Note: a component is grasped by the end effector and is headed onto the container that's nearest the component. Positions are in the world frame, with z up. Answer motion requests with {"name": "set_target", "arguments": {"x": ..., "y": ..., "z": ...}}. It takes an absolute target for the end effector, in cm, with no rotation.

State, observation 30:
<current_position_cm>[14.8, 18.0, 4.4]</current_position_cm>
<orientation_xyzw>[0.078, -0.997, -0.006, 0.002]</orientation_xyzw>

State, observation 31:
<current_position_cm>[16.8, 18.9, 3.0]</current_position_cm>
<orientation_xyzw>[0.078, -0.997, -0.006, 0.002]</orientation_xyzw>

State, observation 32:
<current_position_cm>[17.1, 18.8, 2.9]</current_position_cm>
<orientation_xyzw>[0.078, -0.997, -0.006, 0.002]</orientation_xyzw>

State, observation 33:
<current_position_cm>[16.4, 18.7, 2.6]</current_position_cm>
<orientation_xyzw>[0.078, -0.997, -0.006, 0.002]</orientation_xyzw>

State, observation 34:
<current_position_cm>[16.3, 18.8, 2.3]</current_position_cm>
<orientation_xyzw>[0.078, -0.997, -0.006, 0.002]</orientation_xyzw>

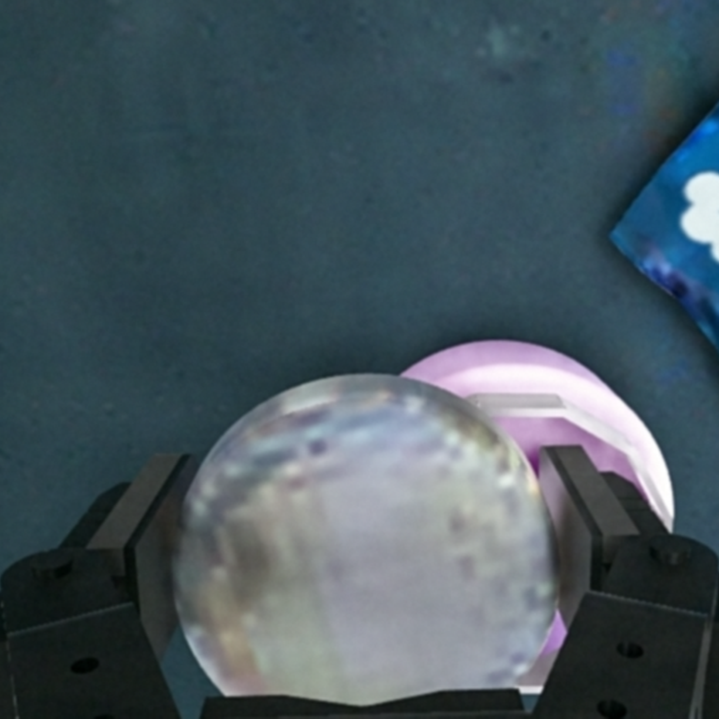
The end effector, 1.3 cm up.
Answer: {"name": "set_target", "arguments": {"x": 16.3, "y": 18.8, "z": 3.6}}
